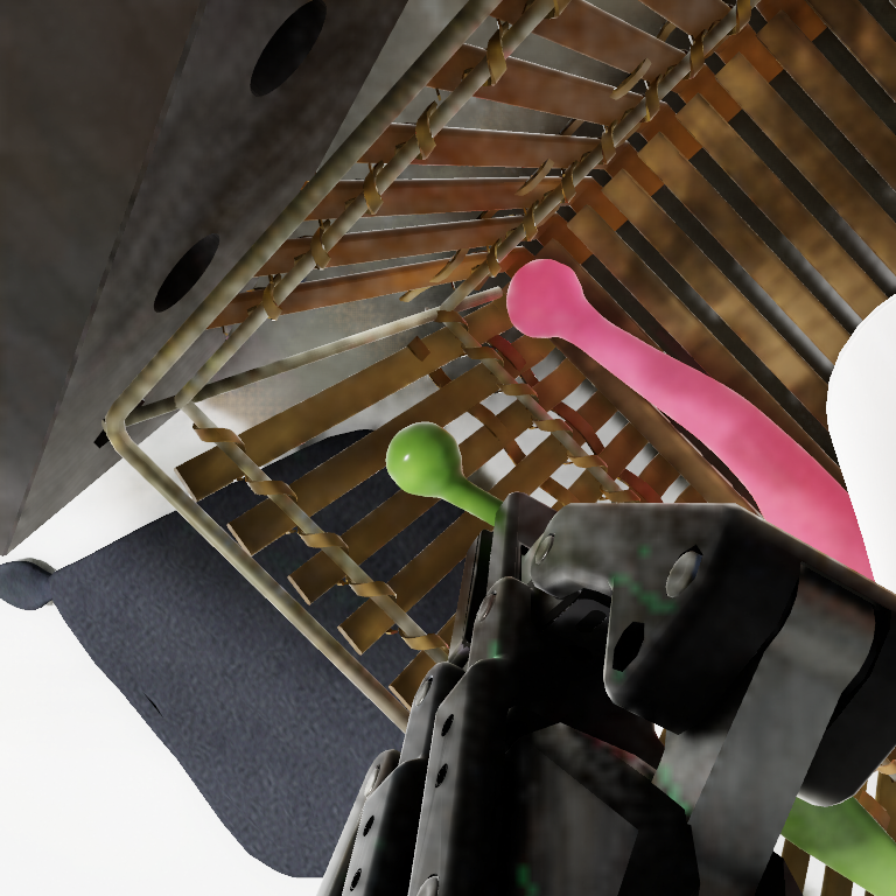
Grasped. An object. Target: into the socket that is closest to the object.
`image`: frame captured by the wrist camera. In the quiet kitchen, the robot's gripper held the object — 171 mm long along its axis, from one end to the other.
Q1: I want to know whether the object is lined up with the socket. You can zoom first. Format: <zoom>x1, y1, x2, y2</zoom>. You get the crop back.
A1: <zoom>80, 120, 540, 580</zoom>
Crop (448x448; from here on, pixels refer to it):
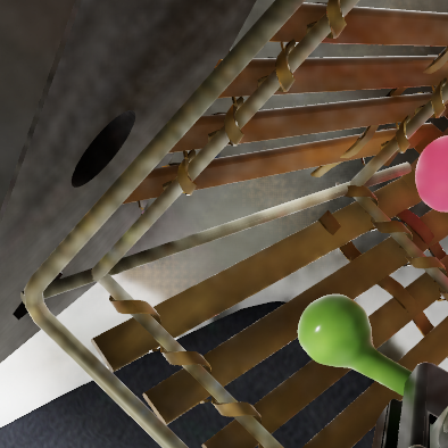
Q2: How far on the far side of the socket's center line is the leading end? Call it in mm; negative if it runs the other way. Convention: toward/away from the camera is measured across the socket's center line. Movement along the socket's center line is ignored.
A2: -4.6
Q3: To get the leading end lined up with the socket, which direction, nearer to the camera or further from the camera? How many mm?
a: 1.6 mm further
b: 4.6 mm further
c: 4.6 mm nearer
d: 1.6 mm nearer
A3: b
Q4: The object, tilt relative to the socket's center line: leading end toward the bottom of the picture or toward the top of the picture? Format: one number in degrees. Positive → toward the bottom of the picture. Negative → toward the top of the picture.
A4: -2
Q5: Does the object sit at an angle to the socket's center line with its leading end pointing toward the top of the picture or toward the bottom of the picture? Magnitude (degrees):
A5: 2° up
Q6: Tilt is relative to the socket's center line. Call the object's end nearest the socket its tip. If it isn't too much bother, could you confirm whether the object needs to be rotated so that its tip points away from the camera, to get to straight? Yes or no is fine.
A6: Yes
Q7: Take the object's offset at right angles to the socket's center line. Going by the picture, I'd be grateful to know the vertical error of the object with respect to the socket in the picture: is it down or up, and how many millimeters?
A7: Up, 3.0 mm
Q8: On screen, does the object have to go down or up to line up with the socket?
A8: Down
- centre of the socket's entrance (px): [103, 149]
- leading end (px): [307, 306]
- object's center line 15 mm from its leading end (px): [360, 354]
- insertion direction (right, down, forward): [-0.76, -0.65, -0.04]
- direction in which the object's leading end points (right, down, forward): [-0.73, -0.67, -0.09]
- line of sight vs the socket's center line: 75°
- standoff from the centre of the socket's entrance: 54.5 mm
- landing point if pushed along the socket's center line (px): [108, 134]
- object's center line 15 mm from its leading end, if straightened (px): [361, 352]
